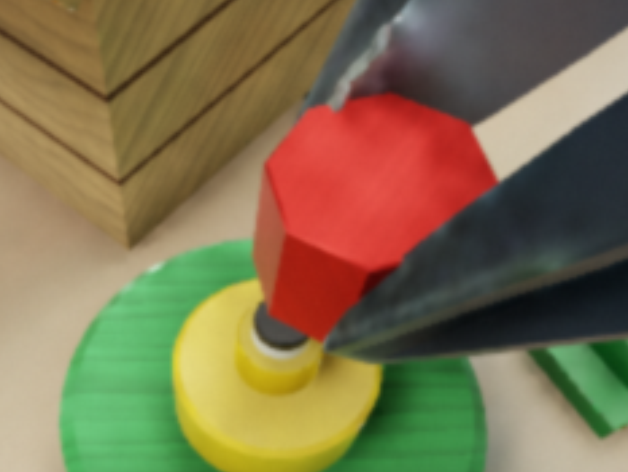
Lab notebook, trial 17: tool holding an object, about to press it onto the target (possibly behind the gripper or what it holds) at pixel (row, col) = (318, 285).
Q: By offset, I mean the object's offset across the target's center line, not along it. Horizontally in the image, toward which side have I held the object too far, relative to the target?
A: The right.
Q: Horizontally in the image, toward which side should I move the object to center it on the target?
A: The left.
